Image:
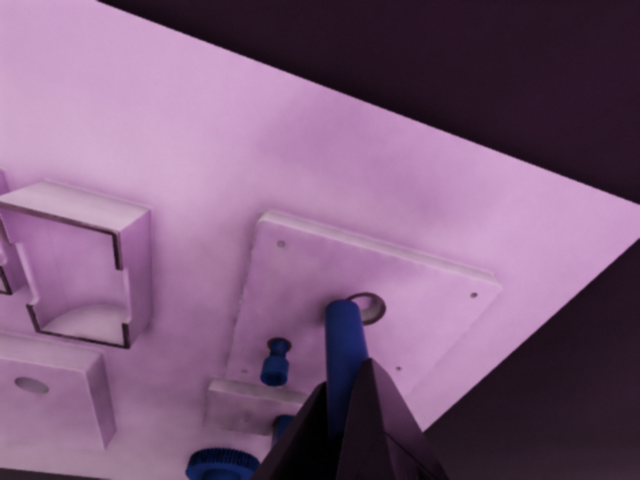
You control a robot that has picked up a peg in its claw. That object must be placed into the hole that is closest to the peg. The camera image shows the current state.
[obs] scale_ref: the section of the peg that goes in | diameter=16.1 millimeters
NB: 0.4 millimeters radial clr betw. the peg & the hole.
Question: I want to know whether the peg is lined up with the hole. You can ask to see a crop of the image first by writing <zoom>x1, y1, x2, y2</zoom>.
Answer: <zoom>230, 260, 420, 450</zoom>
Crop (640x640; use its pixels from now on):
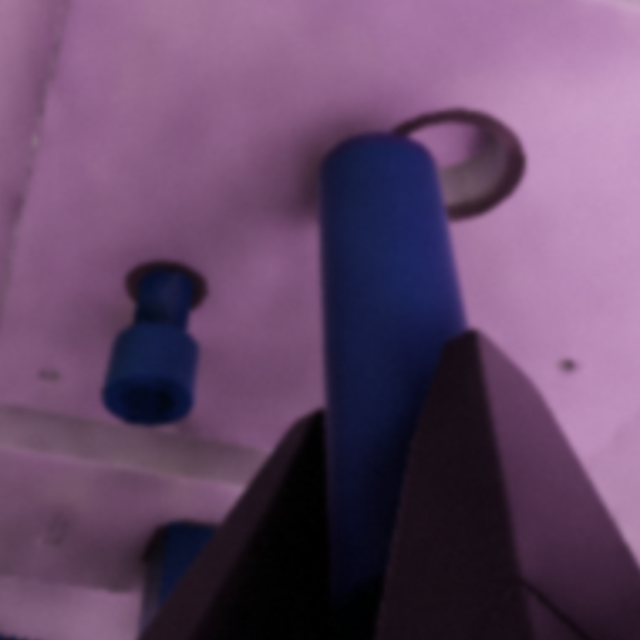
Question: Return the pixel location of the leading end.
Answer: [377, 174]
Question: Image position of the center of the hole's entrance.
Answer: [447, 168]
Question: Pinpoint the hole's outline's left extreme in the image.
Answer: [386, 175]
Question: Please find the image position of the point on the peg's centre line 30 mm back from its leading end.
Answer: [401, 393]
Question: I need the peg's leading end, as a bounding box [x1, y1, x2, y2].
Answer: [316, 129, 437, 215]
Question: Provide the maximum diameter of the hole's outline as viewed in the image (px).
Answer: 123 px
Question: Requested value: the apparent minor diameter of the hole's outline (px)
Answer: 86 px
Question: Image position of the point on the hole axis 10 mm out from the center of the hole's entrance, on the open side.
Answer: [458, 225]
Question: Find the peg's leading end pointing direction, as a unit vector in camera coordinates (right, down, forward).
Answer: [-0.01, -0.51, 0.86]
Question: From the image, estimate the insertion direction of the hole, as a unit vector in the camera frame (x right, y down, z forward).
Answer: [0.00, -0.51, 0.86]
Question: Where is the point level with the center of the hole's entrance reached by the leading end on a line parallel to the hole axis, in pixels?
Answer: [374, 144]
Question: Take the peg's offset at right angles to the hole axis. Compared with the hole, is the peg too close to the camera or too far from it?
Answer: Too close
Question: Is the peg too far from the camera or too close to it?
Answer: Too close to the camera, by 6 mm.
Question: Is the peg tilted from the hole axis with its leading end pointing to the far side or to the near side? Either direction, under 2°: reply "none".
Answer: none
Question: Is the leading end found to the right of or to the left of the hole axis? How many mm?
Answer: left, 10 mm
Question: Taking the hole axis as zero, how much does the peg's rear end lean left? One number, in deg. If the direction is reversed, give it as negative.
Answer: -1
